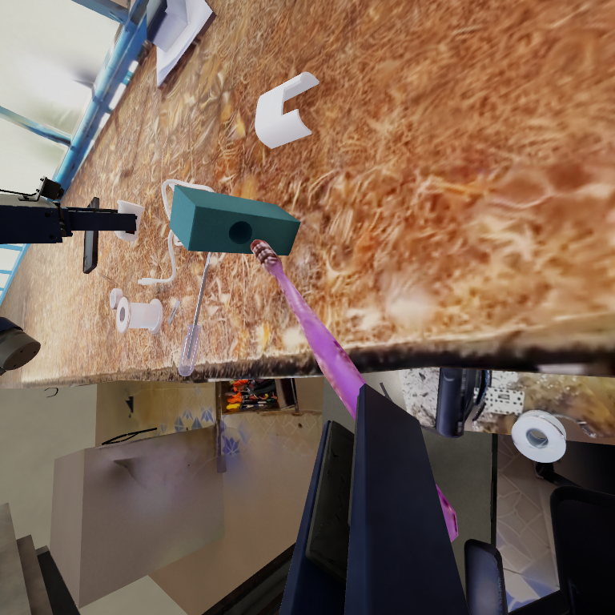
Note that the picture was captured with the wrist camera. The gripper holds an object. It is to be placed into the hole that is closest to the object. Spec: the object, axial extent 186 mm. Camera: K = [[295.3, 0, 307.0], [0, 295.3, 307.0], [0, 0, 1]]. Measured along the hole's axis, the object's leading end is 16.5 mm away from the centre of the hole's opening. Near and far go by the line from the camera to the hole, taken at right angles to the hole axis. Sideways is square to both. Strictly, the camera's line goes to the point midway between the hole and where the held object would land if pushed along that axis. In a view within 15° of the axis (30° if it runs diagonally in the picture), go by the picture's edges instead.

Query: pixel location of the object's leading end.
(257, 243)
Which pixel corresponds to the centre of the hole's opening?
(240, 233)
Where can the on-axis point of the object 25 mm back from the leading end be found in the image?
(270, 263)
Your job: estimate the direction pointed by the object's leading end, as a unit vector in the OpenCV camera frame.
[-0.46, -0.66, 0.60]
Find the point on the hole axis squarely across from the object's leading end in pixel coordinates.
(251, 243)
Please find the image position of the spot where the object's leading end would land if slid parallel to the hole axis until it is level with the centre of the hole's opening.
(246, 233)
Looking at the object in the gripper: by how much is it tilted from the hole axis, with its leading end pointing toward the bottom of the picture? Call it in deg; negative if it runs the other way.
-9.1
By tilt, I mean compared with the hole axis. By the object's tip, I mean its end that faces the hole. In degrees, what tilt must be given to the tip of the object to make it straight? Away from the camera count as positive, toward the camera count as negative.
-2.8°
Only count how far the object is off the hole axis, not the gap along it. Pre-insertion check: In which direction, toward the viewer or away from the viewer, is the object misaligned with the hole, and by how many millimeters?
Away from the viewer, 3.6 mm
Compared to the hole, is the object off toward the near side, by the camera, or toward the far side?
Toward the far side, 3.6 mm.
